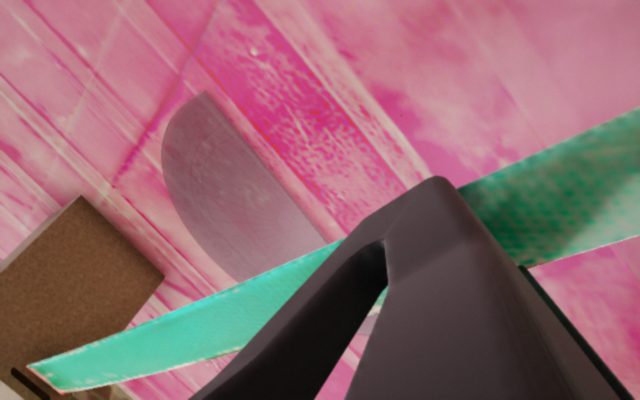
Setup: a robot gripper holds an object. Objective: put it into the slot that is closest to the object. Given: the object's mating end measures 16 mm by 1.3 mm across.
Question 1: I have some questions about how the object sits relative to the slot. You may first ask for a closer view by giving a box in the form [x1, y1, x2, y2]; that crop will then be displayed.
[0, 270, 130, 400]
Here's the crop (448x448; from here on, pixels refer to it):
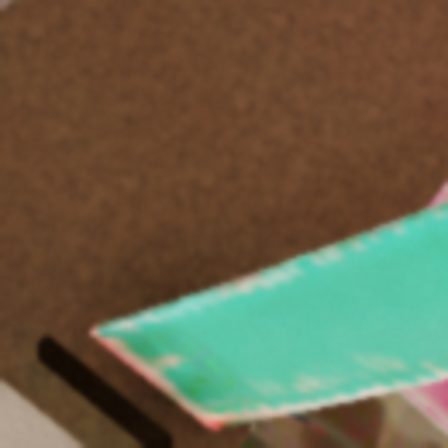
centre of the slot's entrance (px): [106, 398]
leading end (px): [154, 378]
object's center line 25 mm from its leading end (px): [245, 343]
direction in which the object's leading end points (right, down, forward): [-0.63, 0.32, 0.71]
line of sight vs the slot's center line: 18 degrees
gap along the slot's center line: 2.5 mm
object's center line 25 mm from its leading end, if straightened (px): [254, 360]
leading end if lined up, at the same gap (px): [115, 397]
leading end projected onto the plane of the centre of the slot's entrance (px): [144, 380]
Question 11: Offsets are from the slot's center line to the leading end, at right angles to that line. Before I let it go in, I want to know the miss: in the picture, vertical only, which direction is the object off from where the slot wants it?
Up
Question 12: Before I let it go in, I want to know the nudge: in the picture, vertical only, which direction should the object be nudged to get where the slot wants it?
Down
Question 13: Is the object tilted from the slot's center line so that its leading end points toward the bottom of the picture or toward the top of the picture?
down
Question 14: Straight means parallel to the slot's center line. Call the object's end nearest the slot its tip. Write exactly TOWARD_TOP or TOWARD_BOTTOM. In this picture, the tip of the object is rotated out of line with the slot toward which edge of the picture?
TOWARD_BOTTOM
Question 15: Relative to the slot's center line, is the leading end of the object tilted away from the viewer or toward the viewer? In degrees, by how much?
away, 1 degree
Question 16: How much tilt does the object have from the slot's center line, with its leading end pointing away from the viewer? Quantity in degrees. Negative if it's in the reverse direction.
1
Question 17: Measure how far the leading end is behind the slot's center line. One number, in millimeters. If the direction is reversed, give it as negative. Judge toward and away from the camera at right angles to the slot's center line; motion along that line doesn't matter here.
3.7
